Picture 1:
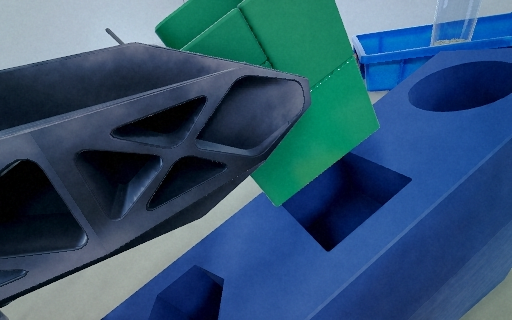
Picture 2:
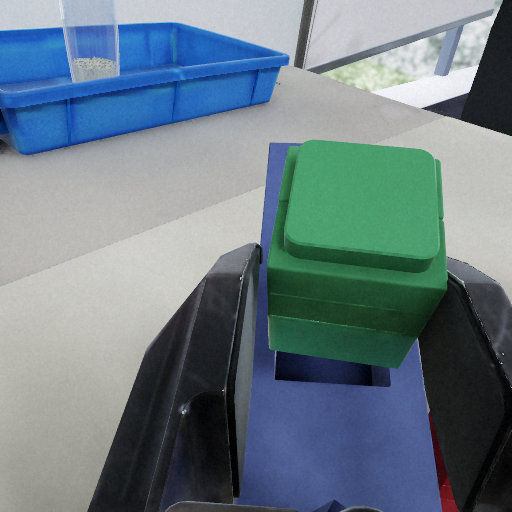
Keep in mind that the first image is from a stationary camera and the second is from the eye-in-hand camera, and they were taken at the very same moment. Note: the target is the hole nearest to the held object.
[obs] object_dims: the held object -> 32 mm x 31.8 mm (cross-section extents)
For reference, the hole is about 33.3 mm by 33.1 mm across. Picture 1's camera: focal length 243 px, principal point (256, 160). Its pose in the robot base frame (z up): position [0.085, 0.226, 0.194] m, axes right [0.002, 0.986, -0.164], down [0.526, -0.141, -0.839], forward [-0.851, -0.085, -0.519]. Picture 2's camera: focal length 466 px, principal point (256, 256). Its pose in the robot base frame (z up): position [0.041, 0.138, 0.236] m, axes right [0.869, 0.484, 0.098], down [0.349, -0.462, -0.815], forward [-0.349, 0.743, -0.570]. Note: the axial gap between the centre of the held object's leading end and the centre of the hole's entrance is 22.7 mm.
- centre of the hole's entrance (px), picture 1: (333, 189)
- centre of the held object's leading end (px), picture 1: (298, 145)
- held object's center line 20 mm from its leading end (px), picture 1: (263, 88)
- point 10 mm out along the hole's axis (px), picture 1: (323, 168)
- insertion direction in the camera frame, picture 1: [0.48, 0.72, 0.50]
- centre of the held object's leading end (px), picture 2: (337, 302)
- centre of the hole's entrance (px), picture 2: (330, 331)
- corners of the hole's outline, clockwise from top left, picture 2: (278, 283), (381, 288), (391, 387), (273, 379)
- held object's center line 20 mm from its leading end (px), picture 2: (347, 260)
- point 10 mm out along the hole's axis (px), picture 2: (334, 315)
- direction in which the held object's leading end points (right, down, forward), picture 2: [0.04, 0.55, 0.83]
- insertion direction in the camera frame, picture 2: [0.03, 0.60, 0.80]
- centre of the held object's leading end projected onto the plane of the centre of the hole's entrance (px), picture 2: (329, 342)
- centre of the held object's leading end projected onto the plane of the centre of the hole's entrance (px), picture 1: (324, 195)
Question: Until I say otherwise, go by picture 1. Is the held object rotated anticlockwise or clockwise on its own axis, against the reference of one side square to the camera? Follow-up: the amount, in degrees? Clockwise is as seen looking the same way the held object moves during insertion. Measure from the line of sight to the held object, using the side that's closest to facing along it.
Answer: anticlockwise, 12 degrees
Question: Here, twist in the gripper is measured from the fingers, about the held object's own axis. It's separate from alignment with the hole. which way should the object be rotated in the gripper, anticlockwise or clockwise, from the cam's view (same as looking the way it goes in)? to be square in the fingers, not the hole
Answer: anticlockwise
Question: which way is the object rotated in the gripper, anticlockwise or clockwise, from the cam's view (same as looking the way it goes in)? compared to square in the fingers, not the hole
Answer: clockwise
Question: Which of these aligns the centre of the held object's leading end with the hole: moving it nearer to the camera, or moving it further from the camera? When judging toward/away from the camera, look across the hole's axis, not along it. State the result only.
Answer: further
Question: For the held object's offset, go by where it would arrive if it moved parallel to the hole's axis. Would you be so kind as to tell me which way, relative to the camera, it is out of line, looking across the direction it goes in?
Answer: Toward the camera
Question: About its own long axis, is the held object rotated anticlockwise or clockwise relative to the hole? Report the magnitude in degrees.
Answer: clockwise, 5 degrees
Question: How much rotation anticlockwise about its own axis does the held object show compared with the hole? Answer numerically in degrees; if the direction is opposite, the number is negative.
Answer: -5
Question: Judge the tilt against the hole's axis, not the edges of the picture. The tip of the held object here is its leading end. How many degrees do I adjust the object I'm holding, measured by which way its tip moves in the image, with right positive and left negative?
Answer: -3°
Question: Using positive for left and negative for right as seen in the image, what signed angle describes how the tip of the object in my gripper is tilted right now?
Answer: -3°
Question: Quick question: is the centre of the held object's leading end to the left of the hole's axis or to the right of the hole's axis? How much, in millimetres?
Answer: left, 4 mm
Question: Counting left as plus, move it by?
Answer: -4 mm
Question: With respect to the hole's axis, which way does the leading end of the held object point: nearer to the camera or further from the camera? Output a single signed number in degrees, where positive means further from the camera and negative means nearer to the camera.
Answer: 1
